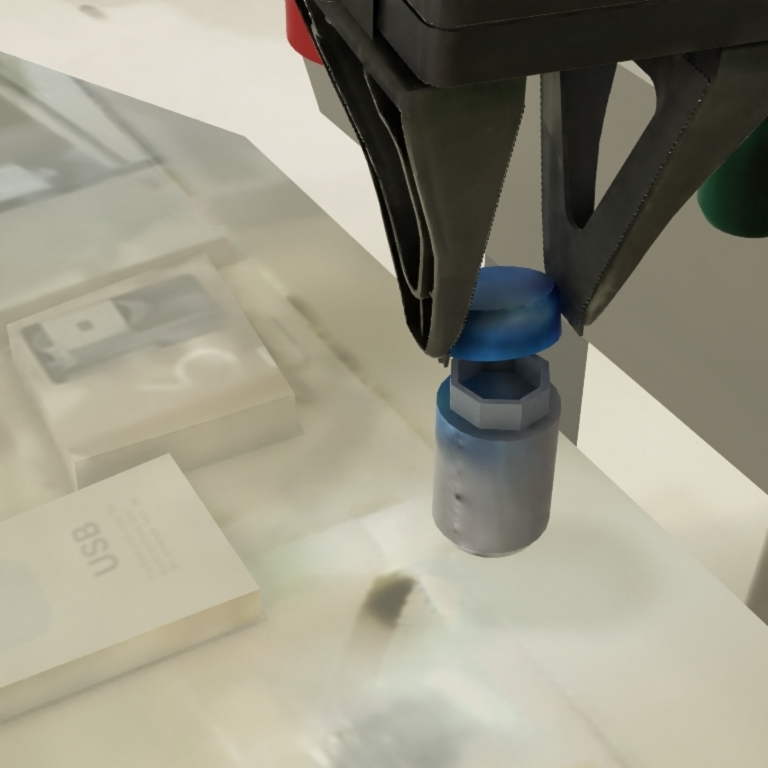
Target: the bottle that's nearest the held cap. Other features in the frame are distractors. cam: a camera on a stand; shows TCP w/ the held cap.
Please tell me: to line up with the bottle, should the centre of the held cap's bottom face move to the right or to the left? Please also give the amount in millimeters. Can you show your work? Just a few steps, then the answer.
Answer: Leading end at (495, 334), bottle at (500, 372)
Gap along the axis ≈ 7.0 mm
Pushed straight on, it lands at (493, 362)
Its miss has a component of 7.6 px to the left
Scale that way ≈ 5.08 px/mm
Offset = 7.6 / 5.08 = 1.5 mm
Final answer: 1.5 mm right
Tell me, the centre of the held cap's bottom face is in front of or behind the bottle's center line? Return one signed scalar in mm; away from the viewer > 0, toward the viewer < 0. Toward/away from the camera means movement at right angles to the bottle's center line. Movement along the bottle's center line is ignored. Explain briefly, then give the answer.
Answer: Leading end at (495, 334), bottle at (500, 372)
Gap along the axis ≈ 7.0 mm
Pushed straight on, it lands at (493, 362)
Its miss has a component of 9.0 px away from the viewer
Scale that way ≈ 3.13 px/mm
Offset = 9.0 / 3.13 = 2.9 mm
Final answer: 2.9
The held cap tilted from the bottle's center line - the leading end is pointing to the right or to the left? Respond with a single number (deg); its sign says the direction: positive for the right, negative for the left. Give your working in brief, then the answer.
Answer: Leading end at (495, 334)
10 mm back along its center line: (492, 286)
If it were straight, that would be at (498, 292)
The difference has a component of 6.5 px to the left
At about 5.22 px/mm, that's 6.5 / 5.22 = 1.2 mm
Its upper end leans asin(1.2 / 10) = 7° that way, so its leading end points to the right
Final answer: 7
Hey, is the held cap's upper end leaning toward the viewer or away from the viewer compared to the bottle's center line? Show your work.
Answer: Leading end at (495, 334)
10 mm back along its center line: (492, 286)
If it were straight, that would be at (498, 292)
The difference has a component of 7.5 px away from the viewer
At about 3.01 px/mm, that's 7.5 / 3.01 = 2.5 mm
Its upper end leans asin(2.5 / 10) = 14° that way, so its leading end points toward the viewer
Final answer: away
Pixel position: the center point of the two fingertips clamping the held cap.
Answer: (501, 323)
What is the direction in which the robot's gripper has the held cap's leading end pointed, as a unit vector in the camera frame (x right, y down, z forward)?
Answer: [0.09, 0.91, 0.40]
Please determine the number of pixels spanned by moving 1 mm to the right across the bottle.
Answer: 5.1
